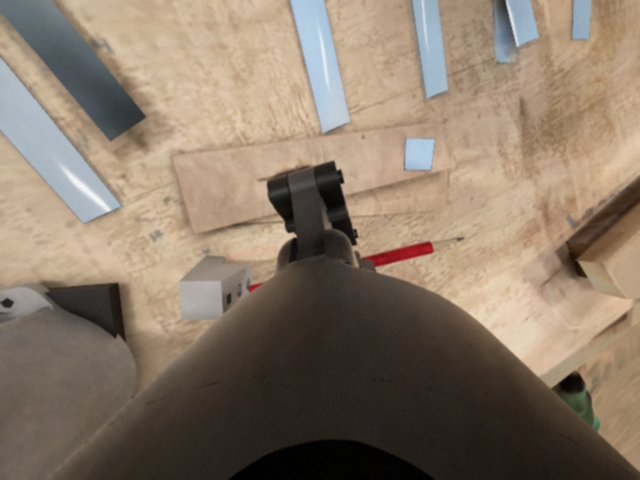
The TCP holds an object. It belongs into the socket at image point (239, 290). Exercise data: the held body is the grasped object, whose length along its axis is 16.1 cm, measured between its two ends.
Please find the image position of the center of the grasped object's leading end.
(251, 291)
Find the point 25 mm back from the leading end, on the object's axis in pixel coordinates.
(281, 284)
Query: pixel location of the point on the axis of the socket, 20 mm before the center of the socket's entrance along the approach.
(264, 290)
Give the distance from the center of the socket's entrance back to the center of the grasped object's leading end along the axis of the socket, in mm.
12.0
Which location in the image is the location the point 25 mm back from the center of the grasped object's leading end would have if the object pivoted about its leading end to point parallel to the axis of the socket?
(283, 291)
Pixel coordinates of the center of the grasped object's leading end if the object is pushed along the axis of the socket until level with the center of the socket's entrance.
(235, 291)
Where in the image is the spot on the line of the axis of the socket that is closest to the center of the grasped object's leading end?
(254, 290)
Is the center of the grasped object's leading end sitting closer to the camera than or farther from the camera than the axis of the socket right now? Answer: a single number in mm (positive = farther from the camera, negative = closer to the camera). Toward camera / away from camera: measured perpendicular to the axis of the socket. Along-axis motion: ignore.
-7.6
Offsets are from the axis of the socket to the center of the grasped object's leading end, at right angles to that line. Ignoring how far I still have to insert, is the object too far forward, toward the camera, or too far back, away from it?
It's too far forward.
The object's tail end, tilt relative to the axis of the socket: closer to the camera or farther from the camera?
closer
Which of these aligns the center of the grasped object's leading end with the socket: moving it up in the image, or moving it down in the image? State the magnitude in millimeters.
1.0 mm up
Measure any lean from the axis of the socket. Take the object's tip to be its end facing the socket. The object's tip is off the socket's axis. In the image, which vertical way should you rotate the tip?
Up
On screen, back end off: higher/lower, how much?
Higher, 13°
